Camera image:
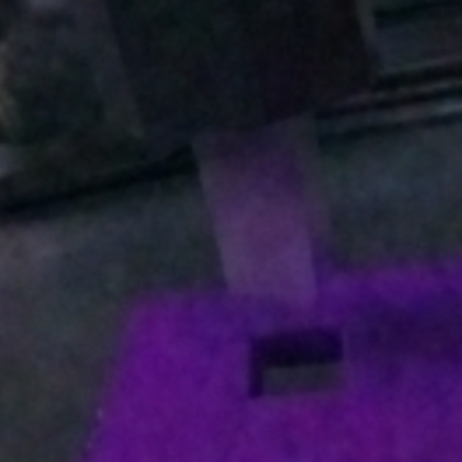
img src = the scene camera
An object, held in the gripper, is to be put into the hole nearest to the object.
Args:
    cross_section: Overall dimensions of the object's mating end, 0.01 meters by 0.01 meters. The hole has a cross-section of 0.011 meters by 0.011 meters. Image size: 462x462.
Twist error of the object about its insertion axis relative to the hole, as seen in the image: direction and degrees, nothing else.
clockwise 12.2°

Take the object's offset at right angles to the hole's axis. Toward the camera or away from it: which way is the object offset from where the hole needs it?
Toward

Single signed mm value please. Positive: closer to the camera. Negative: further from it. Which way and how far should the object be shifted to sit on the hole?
-1.5

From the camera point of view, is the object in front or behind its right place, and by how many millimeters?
In front, 1.5 mm

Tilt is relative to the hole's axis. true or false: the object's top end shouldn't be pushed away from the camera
true

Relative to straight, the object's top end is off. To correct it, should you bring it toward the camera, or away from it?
toward

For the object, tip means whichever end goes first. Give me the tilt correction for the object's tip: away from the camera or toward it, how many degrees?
Away from the camera, 3.8°
